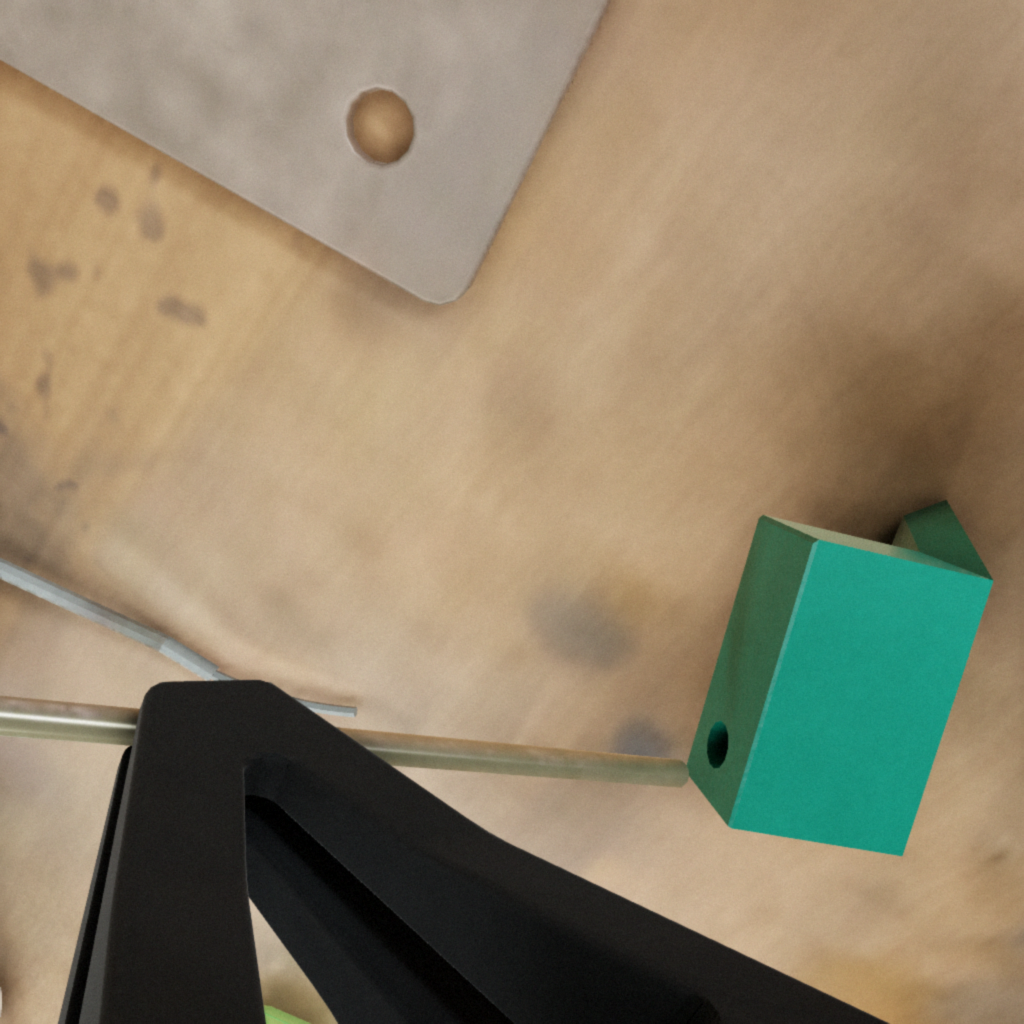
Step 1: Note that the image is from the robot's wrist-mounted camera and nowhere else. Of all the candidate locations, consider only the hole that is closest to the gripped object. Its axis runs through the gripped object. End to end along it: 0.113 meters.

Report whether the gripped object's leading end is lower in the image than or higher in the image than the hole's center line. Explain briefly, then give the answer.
Leading end at (681, 773), hole at (717, 744)
Gap along the axis ≈ 6.3 mm
Pushed straight in, it lands at (720, 780)
Its miss has a component of 34.9 px toward the bottom of the picture
Scale that way ≈ 6.84 px/mm
Offset = 34.9 / 6.84 = 5.1 mm
Answer: lower
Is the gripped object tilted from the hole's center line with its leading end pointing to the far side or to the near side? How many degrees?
far side, 17 degrees
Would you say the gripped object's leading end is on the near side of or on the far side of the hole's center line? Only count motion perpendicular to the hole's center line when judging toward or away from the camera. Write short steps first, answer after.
Leading end at (681, 773), hole at (717, 744)
Gap along the axis ≈ 6.3 mm
Pushed straight in, it lands at (720, 780)
Its miss has a component of 7.6 px to the near side
Scale that way ≈ 3.02 px/mm
Offset = 7.6 / 3.02 = 2.5 mm
Answer: near side
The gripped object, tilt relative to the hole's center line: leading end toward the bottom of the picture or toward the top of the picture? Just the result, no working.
up
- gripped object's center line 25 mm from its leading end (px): (539, 761)
